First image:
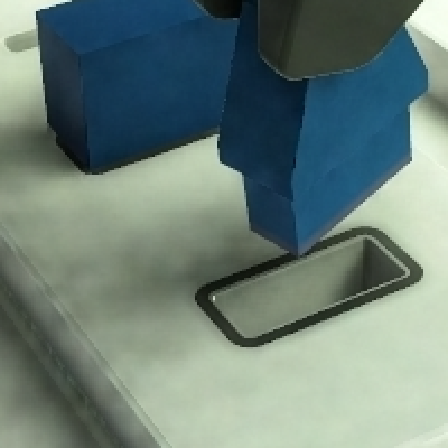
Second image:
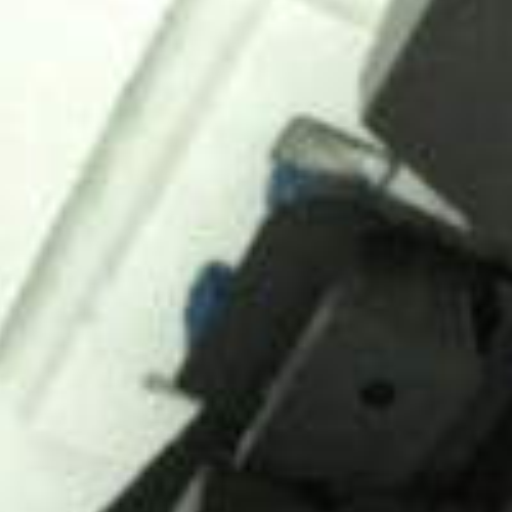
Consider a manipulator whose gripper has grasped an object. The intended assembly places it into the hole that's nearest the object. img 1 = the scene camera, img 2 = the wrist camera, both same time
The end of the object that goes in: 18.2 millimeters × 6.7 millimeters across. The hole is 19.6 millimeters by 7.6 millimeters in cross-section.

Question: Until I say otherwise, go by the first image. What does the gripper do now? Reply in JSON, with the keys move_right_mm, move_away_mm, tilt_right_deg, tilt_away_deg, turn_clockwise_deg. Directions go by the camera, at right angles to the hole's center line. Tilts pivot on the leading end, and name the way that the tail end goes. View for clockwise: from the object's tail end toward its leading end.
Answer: {"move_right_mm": -2.3, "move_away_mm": -3.9, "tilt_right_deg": 4, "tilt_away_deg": 7, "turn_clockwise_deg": 16}
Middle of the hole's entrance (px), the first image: (309, 284)
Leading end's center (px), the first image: (332, 194)
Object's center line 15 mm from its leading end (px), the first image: (321, 81)
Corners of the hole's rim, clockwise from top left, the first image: (210, 295), (366, 235), (407, 272), (247, 336)
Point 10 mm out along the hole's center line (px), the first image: (309, 207)
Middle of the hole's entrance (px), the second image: (335, 160)
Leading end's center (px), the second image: (316, 186)
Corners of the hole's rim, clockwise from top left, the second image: (299, 124), (390, 163), (370, 194), (279, 157)
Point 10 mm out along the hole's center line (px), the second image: (342, 189)
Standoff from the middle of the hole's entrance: 9 mm
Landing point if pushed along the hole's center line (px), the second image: (311, 161)
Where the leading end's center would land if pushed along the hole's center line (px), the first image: (331, 261)
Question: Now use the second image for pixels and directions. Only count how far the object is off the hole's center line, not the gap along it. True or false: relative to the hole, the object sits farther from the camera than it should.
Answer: False
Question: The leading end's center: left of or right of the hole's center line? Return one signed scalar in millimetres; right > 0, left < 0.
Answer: -4
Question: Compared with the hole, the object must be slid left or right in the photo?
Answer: Right
